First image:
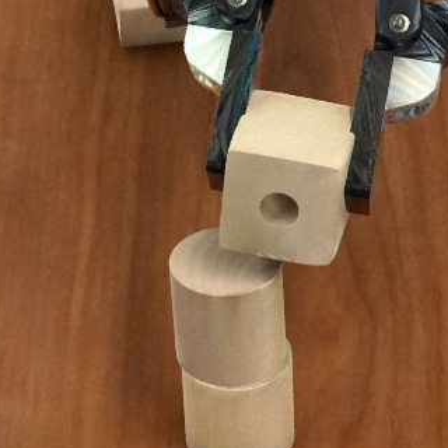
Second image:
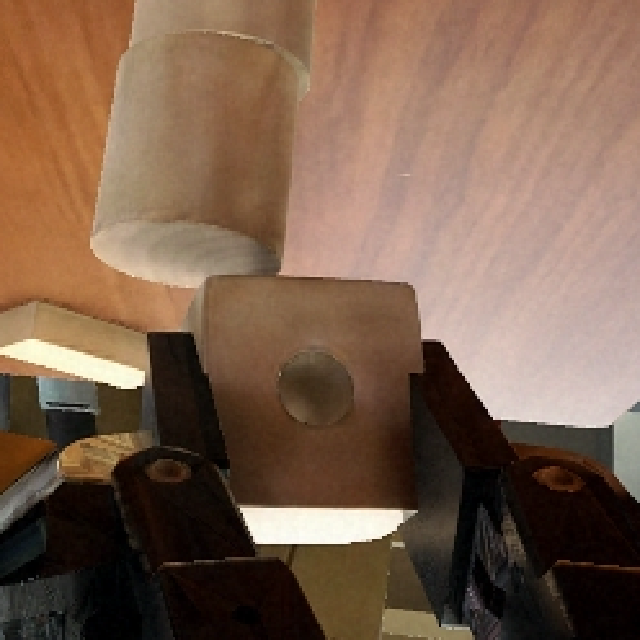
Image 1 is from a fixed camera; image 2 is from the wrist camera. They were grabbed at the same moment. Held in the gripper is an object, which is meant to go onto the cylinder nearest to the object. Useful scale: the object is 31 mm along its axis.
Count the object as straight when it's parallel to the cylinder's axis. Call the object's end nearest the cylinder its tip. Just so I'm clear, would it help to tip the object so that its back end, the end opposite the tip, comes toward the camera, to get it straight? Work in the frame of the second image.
No
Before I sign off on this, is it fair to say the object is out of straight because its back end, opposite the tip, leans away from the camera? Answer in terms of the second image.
No
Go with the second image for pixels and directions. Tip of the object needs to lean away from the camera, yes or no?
No
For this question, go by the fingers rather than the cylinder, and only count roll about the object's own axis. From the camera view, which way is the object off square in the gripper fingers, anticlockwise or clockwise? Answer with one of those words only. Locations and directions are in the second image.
clockwise
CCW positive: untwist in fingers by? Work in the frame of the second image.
+3°
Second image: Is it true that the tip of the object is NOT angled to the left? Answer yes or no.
no
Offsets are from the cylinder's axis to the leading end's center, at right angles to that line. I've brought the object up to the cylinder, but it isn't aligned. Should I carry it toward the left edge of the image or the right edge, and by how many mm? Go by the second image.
The left edge, 15.3 mm
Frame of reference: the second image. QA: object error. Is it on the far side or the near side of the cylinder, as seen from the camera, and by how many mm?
Near side, 3.7 mm
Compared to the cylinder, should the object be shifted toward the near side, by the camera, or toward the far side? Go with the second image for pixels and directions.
Toward the far side, 3.7 mm.
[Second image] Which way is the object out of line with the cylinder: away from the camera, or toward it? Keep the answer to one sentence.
It is out of line toward the camera.
